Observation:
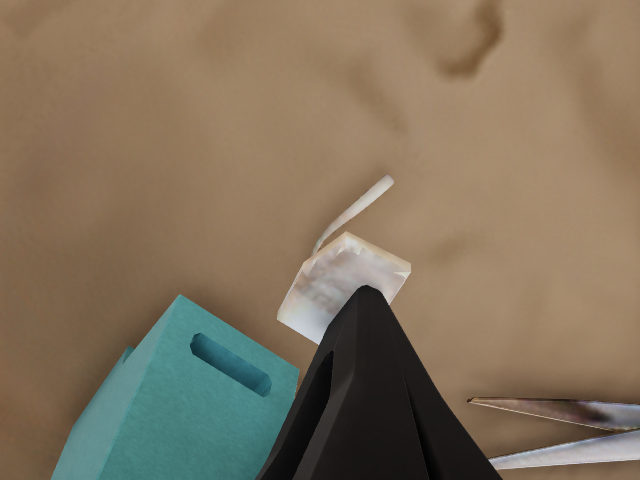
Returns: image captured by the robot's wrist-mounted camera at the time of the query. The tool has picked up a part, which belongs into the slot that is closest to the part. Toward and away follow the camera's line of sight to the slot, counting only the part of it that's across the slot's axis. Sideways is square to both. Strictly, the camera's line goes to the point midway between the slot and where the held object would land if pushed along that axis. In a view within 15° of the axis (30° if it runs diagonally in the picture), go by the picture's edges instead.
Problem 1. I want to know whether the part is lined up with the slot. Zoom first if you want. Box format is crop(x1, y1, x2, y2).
crop(100, 160, 420, 480)
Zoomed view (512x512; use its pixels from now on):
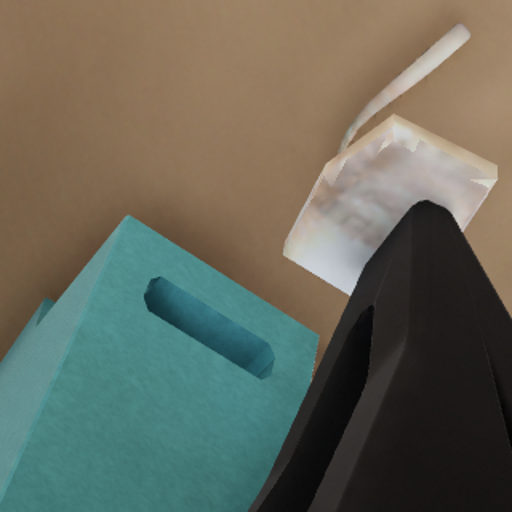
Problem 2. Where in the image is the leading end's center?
(323, 272)
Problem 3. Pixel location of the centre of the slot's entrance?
(210, 327)
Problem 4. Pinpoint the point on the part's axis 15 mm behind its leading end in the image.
(393, 204)
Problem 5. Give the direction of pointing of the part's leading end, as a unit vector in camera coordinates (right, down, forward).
[-0.59, 0.63, 0.50]
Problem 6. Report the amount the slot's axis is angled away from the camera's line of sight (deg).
51
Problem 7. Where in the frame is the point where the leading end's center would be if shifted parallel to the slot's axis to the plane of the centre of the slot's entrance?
(213, 387)
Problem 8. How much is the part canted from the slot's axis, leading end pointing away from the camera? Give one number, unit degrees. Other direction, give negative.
3
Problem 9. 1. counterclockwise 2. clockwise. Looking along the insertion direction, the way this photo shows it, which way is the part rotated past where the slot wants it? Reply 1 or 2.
1
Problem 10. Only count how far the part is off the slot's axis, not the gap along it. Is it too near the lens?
Yes
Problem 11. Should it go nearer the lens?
No
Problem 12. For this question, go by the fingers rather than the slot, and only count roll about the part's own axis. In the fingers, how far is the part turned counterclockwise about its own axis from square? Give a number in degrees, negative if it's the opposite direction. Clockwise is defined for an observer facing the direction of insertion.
-3
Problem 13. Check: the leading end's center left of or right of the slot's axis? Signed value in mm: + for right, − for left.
6
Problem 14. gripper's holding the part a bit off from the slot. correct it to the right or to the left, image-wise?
to the left
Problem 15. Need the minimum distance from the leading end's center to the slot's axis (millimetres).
11
